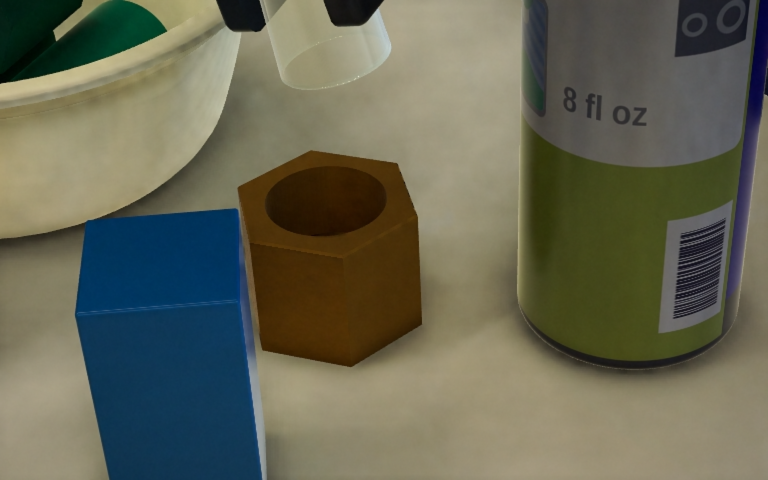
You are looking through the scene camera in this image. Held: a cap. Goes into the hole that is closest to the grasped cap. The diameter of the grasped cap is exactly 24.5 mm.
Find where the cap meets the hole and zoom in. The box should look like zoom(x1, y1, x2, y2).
zoom(130, 0, 500, 370)
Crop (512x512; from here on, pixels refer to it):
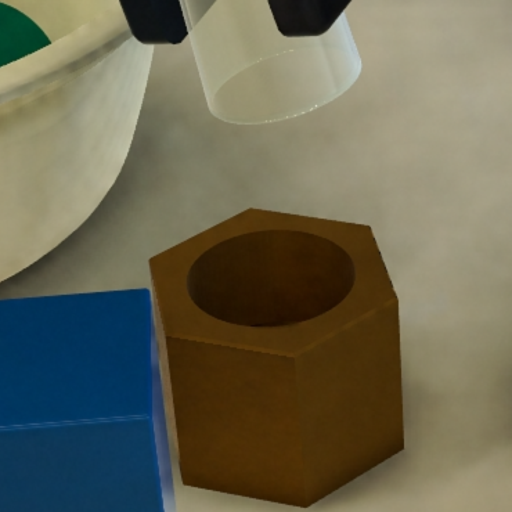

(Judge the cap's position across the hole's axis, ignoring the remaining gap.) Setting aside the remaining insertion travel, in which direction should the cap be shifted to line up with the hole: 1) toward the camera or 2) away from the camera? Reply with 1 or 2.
1

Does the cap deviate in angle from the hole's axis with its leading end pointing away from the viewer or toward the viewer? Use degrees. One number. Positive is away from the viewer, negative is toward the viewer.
-5

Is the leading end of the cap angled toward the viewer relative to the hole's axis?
yes
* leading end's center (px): (284, 84)
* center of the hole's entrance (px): (271, 276)
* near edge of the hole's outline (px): (274, 326)
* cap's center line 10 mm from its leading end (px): (267, 26)
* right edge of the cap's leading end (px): (361, 64)
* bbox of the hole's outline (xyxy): [186, 229, 355, 327]
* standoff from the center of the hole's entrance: 34.6 mm
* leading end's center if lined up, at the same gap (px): (255, 91)
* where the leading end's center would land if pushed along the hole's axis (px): (298, 269)
